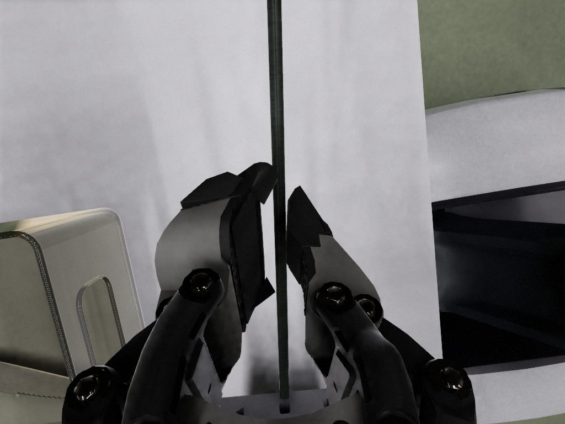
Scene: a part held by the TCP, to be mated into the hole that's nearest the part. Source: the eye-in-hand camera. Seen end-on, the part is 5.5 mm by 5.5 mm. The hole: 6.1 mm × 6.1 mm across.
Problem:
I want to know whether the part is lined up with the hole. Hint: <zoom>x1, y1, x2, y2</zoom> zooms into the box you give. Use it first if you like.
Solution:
<zoom>240, 324, 340, 424</zoom>
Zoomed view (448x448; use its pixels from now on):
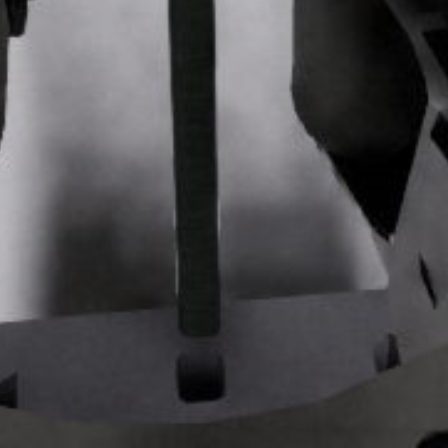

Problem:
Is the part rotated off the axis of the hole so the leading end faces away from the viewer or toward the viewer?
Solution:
toward

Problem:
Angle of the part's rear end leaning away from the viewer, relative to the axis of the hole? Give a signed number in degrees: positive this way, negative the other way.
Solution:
4

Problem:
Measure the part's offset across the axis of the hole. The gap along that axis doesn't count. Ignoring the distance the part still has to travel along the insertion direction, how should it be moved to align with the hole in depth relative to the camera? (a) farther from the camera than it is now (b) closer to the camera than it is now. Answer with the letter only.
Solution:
b

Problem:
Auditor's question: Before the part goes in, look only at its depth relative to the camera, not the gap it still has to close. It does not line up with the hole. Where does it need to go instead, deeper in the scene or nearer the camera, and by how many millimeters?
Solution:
Nearer the camera, 6 mm

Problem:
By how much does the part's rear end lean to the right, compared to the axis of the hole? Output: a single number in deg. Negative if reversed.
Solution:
1

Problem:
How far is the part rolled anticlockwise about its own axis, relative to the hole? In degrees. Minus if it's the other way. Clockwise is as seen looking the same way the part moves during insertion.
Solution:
-3
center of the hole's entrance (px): (200, 376)
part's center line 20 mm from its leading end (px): (196, 222)
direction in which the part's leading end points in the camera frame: [0.02, 0.88, 0.47]
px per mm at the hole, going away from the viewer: 8.3
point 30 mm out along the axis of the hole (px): (194, 242)

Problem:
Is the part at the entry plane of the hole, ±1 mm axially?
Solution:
yes
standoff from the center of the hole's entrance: 1 mm
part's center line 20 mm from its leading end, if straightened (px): (195, 234)
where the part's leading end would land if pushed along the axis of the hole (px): (199, 324)
